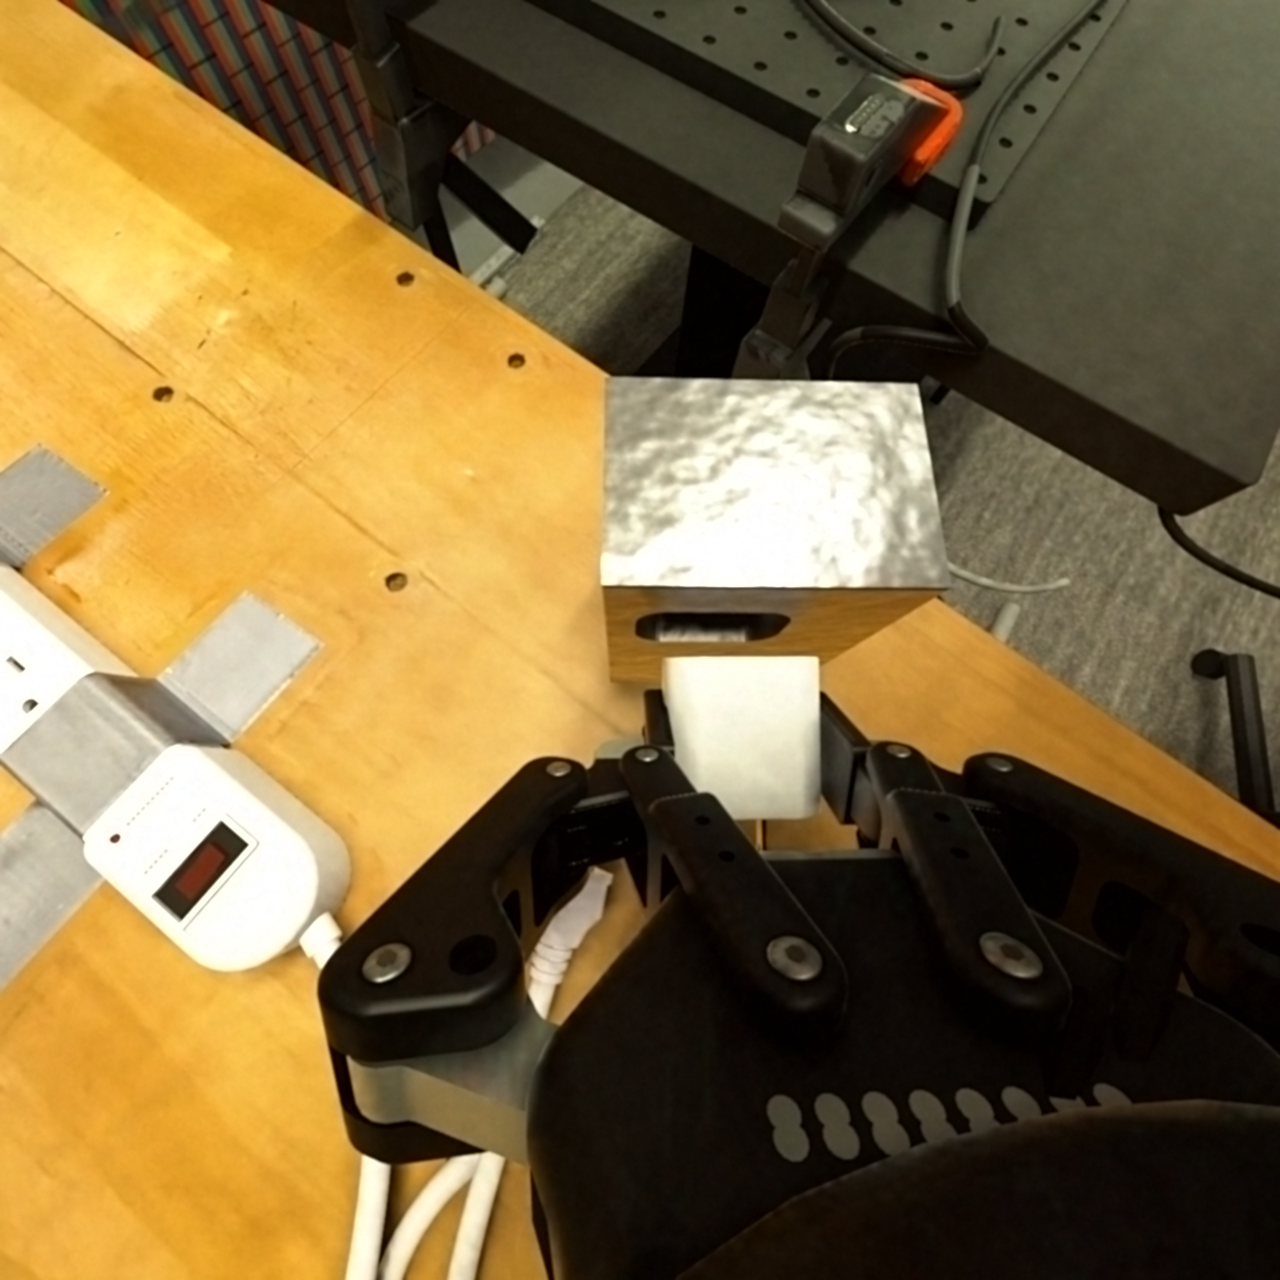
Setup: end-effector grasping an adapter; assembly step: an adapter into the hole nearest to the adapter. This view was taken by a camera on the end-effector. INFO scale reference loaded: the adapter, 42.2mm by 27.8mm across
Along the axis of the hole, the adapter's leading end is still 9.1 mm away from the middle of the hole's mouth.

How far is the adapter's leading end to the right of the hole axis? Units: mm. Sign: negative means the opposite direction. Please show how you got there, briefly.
Leading end at [736, 657], hole at [710, 628]
Gap along the axis ≈ 9.1 mm
Pushed straight in, it lands at [735, 626]
Its miss has a component of 25.2 px to the right
Scale that way ≈ 3.48 px/mm
Offset = 25.2 / 3.48 = 7.2 mm
Answer: +7.2

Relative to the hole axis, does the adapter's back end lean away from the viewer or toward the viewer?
away

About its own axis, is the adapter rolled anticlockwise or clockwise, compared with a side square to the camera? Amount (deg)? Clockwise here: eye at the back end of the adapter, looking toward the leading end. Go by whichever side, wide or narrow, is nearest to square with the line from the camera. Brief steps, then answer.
Across its leading end, its midline runs from [662, 657] to [810, 657]
Square to the camera, that would run from [663, 657] to [814, 657]
So it's rolled about 11° clockwise
Answer: clockwise, 11°

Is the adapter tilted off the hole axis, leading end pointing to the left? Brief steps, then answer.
Leading end at [736, 657]
30 mm back along its center line: [738, 763]
If it were straight, that would be at [742, 765]
The difference has a component of 4.1 px to the left
At about 3.67 px/mm, that's 4.1 / 3.67 = 1.1 mm
Its back end leans asin(1.1 / 30) = 2° that way, so its leading end points to the right
Answer: no

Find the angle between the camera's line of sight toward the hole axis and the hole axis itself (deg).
73°

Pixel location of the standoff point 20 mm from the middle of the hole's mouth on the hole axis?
[712, 696]

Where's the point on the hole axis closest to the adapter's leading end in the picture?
[711, 658]

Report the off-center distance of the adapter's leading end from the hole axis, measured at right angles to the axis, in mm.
7.3 mm
